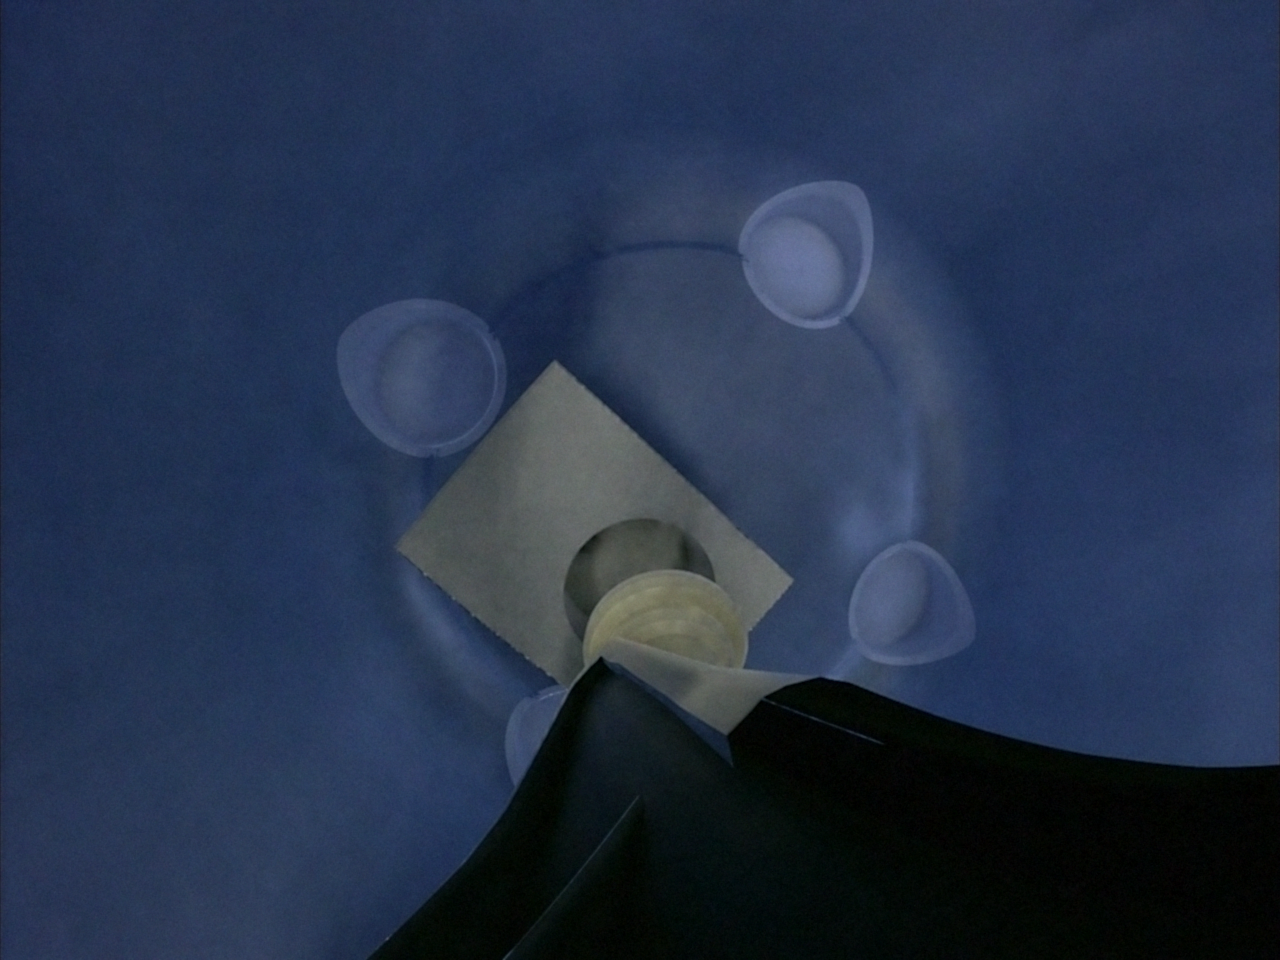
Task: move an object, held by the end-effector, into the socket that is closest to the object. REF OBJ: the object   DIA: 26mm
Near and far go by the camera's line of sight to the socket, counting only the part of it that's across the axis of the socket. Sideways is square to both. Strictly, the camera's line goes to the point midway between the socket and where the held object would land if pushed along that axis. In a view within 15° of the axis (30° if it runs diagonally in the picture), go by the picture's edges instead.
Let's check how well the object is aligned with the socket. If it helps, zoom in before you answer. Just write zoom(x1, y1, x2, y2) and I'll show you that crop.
zoom(480, 470, 800, 790)
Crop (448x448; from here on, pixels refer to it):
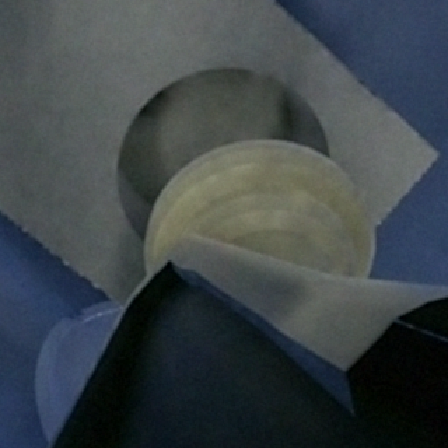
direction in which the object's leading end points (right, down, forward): [-0.05, -0.22, 0.97]
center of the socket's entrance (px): (225, 174)
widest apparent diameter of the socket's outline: 216 px
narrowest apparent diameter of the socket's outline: 203 px

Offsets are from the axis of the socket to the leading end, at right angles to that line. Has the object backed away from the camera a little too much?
Yes

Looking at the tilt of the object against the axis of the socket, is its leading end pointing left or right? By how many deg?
8 degrees right

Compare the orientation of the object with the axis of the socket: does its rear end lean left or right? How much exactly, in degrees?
8 degrees left
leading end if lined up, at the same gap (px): (254, 227)
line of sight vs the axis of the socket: 19 degrees
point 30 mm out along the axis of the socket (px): (269, 255)
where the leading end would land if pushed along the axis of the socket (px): (229, 185)

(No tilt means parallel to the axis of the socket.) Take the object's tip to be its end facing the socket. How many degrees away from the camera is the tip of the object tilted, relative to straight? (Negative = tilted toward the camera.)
-5°
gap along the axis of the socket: 21.5 mm
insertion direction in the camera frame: [-0.15, -0.09, 0.99]
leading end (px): (258, 240)
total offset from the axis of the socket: 1.7 mm
